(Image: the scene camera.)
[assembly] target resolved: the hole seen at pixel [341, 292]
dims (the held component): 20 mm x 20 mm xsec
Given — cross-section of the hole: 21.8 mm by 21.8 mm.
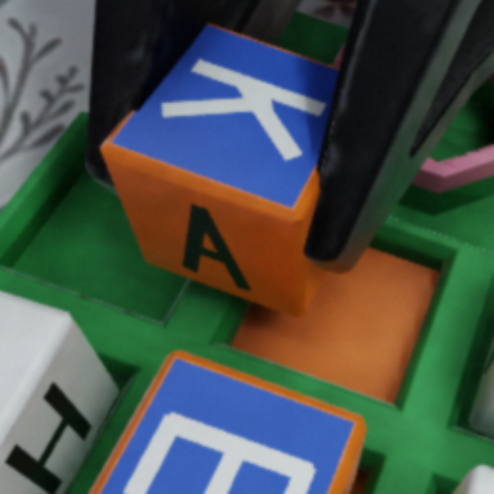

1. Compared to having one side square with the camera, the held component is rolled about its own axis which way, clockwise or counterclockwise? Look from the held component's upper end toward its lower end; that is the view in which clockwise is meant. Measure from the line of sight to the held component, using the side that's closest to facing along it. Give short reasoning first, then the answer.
Across its lower end, its midline runs from (182, 199) to (336, 254)
Square to the camera, that would run from (172, 235) to (341, 218)
So it's rolled about 31° clockwise
So: clockwise

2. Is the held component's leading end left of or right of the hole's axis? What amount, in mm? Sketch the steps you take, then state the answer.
Lower end at (259, 226), hole at (341, 292)
Gap along the axis ≈ 5.3 mm
Pushed straight in, it lands at (261, 250)
Its miss has a component of 78.6 px left
Scale that way ≈ 8.05 px/mm
Offset = 78.6 / 8.05 = 9.8 mm
So: left, 9.8 mm

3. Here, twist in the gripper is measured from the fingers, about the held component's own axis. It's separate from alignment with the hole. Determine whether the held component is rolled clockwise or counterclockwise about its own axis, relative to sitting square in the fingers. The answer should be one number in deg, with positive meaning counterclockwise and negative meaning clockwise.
-1

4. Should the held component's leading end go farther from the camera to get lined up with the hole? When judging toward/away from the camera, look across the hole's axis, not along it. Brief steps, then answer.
Lower end at (259, 226), hole at (341, 292)
Gap along the axis ≈ 5.3 mm
Pushed straight in, it lands at (261, 250)
Its miss has a component of 43.7 px farther from the camera
Scale that way ≈ 6.85 px/mm
Offset = 43.7 / 6.85 = 6.4 mm
So: no

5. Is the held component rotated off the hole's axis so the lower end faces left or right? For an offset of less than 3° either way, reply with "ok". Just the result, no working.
ok

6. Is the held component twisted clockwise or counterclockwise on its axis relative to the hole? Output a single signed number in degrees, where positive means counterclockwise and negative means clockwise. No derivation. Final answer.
-1
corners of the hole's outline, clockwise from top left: (290, 192), (455, 250), (399, 408), (211, 341)
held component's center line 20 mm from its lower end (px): (244, 108)
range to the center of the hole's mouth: 8.8 cm
